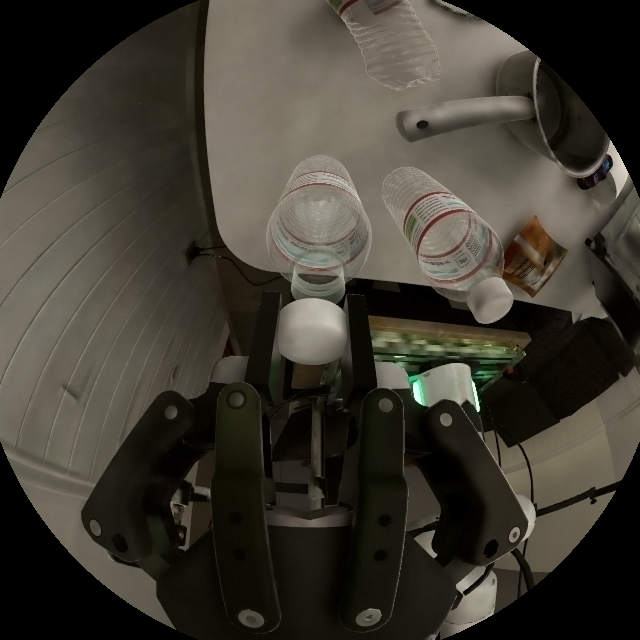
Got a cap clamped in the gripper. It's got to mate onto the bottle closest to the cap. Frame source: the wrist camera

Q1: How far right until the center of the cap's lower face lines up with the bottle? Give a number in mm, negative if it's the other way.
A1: 1.8
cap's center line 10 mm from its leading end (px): [311, 344]
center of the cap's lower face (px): [312, 323]
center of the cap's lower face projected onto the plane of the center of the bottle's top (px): [314, 277]
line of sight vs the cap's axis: 49°
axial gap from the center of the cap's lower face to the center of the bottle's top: 29.0 mm
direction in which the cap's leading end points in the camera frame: [0.00, -0.75, 0.67]
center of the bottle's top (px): [318, 275]

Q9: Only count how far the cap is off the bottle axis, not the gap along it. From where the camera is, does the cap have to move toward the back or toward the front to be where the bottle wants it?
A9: front
